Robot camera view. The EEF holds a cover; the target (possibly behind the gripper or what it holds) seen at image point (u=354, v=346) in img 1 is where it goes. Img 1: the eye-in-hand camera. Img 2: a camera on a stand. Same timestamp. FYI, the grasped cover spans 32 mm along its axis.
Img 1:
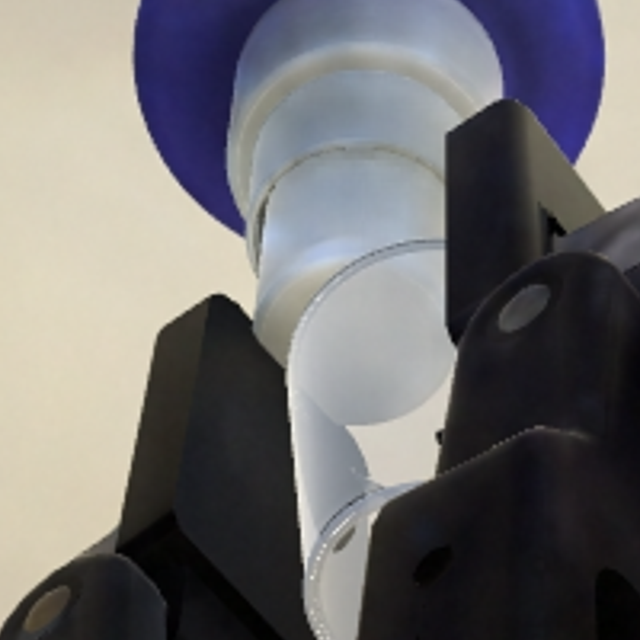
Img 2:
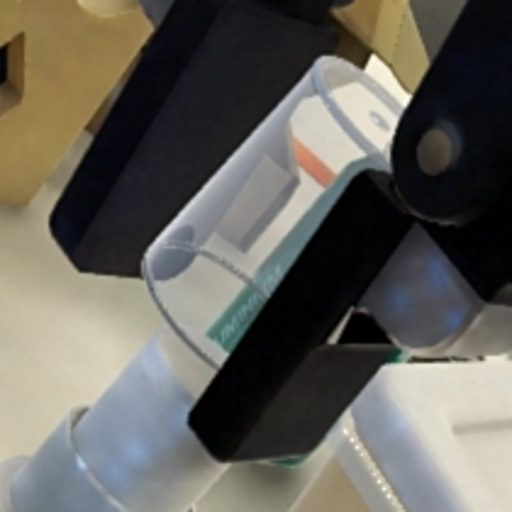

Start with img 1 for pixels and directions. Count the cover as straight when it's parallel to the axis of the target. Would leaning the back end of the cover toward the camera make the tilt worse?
Yes

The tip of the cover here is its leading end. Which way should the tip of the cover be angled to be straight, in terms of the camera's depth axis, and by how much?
Toward the camera, 4.5°

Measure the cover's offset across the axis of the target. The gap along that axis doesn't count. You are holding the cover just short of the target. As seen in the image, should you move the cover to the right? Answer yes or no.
No

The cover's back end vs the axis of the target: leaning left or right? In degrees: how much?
1.3° left
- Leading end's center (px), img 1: (440,373)
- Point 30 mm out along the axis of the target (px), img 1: (342,575)
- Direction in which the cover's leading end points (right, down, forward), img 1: [0.03, -0.41, 0.91]
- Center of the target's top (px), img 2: (214,375)
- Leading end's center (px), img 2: (228,322)
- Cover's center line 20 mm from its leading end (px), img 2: (321,198)
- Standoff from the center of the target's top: 3.5 mm
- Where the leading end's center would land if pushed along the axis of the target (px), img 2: (211,342)
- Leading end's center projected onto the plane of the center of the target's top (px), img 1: (440,350)
